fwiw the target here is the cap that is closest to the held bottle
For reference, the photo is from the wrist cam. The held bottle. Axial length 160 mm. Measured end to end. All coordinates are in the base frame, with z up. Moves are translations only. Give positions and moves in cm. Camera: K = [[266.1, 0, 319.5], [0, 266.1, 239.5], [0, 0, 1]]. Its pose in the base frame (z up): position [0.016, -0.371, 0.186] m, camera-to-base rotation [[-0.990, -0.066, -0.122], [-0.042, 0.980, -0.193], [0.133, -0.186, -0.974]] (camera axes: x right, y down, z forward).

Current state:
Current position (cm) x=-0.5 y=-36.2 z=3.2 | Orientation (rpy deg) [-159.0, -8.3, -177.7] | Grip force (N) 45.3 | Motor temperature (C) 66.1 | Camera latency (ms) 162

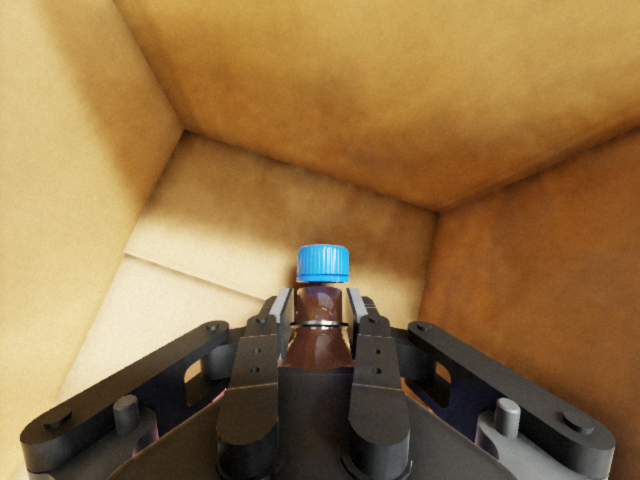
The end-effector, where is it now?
x=-0.5 y=-36.2 z=3.2
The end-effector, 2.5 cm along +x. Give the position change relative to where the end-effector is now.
x=2.5 y=0.0 z=0.0
